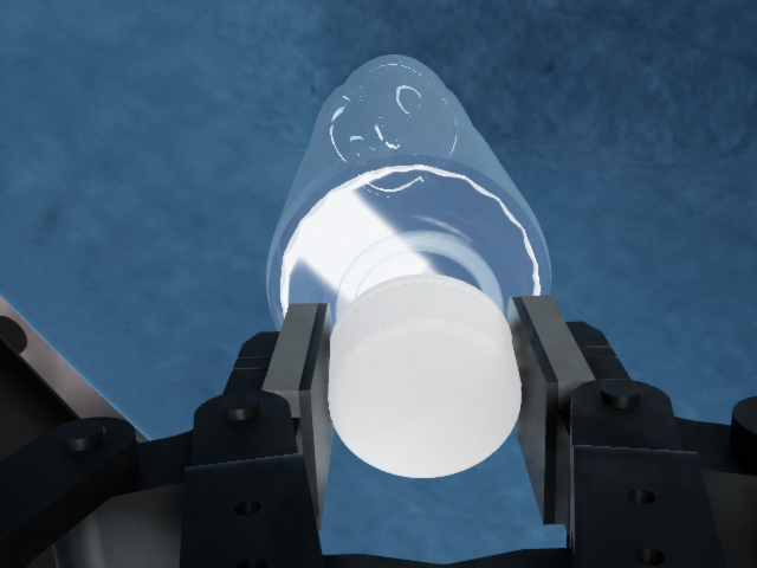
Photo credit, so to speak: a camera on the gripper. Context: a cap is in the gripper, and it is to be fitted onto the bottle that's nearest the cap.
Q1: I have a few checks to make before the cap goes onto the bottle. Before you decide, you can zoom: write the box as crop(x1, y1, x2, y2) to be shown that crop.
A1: crop(270, 218, 620, 568)
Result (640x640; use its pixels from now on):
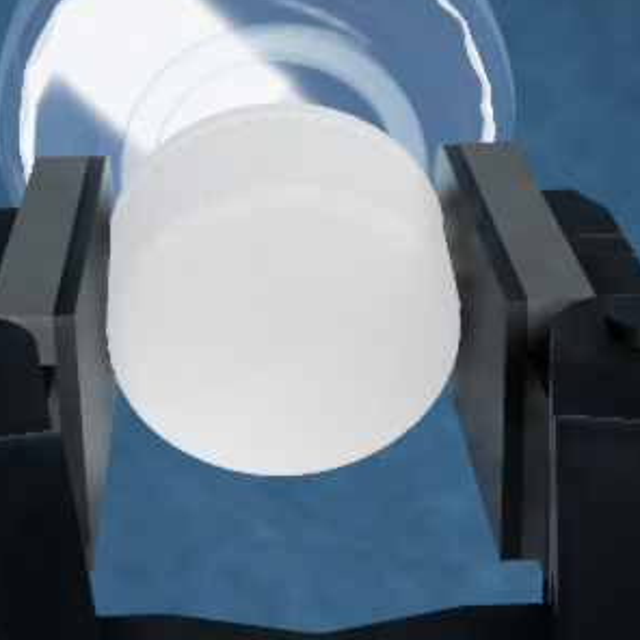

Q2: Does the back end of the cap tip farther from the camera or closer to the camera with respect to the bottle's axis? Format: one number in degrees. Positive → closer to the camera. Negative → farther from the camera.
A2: -9

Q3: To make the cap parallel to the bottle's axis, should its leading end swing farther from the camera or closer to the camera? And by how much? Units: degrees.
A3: Farther, 9°

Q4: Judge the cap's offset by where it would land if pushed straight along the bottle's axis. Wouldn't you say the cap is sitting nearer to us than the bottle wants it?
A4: No

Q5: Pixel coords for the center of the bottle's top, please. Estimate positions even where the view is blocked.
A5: (273, 181)

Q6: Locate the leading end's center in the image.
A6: (276, 250)

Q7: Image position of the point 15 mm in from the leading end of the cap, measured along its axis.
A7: (284, 344)

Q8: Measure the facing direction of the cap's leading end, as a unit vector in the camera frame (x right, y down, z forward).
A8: [-0.01, -0.47, 0.88]

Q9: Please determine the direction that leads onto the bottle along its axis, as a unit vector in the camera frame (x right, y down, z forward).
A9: [0.01, -0.33, 0.94]

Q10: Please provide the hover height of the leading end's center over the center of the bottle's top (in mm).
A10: 12.8 mm

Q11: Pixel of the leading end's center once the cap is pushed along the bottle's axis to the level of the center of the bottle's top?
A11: (271, 200)

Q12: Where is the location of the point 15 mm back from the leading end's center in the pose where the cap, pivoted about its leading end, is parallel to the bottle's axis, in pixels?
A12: (282, 320)

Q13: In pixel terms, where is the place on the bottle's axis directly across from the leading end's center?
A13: (279, 230)
